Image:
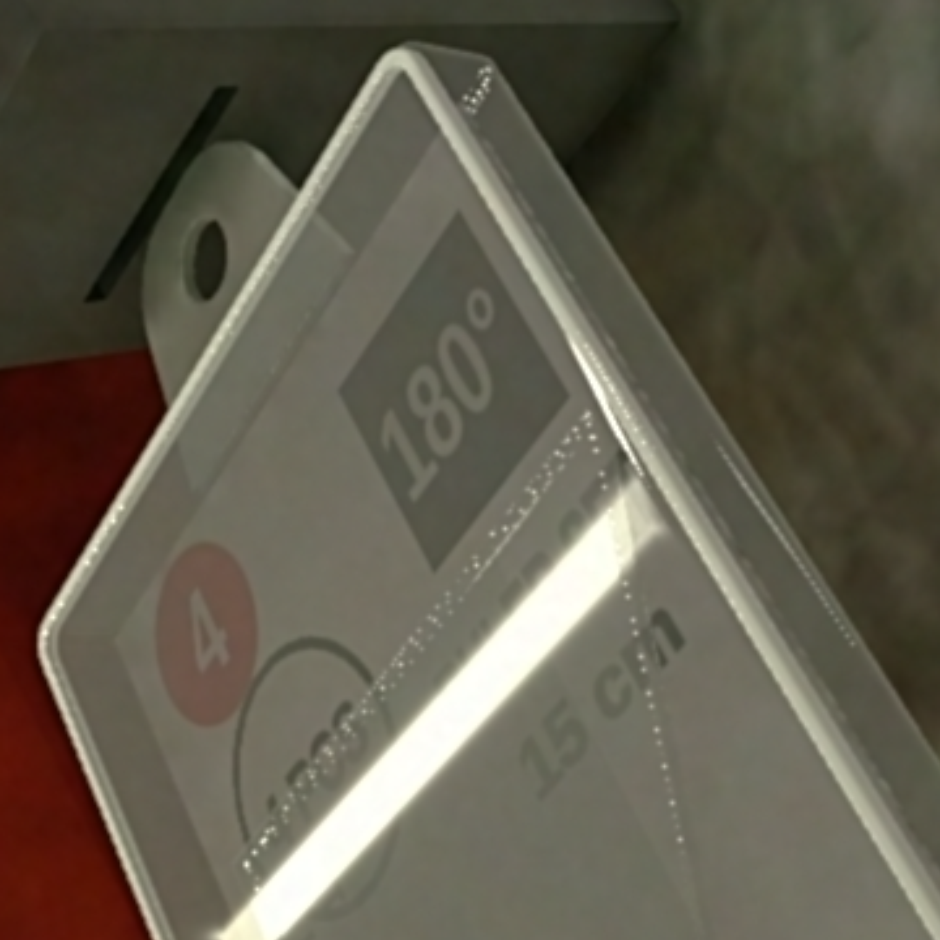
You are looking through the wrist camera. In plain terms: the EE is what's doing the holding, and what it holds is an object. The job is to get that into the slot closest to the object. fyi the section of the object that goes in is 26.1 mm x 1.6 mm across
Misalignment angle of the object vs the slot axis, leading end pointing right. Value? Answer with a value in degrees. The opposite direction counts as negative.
4
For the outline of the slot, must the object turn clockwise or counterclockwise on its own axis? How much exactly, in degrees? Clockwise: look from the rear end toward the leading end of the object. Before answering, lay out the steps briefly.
Across its leading end, its midline runs from x=144, y=255 to x=213, y=132
Matched to the slot, that would run from x=146, y=255 to x=211, y=131
So it's rolled about 2° clockwise
Final answer: Counterclockwise, 2°
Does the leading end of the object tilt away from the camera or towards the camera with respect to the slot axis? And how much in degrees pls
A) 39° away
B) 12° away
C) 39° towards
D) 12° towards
B
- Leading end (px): x=178, y=195
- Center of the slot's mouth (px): x=157, y=199
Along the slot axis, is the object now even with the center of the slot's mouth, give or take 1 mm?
Yes
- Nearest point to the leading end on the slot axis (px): x=162, y=208
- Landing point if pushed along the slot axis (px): x=172, y=186
